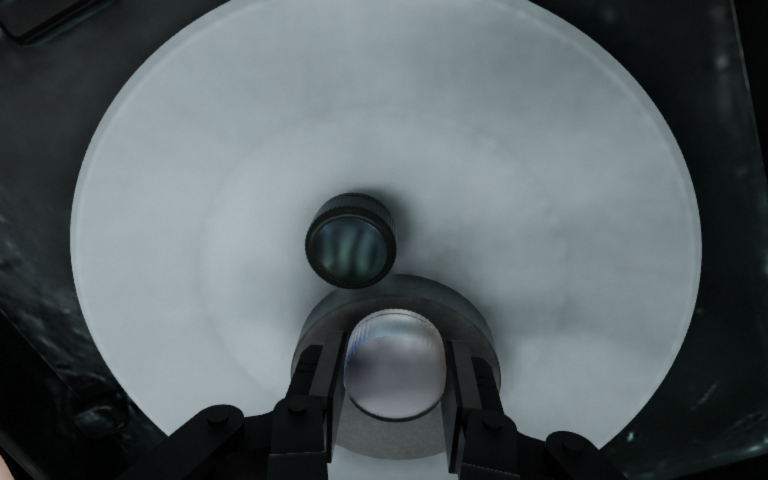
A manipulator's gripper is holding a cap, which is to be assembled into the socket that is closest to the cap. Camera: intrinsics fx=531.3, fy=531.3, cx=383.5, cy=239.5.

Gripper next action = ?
Move the cap 18.8 mm away from the camera. Then slide it straight in.
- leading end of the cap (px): (395, 347)
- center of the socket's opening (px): (394, 385)
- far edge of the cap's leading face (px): (394, 385)
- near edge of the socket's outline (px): (396, 345)
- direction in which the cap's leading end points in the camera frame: [0.05, -0.43, 0.90]
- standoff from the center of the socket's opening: 2.9 mm
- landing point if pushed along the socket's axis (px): (395, 342)
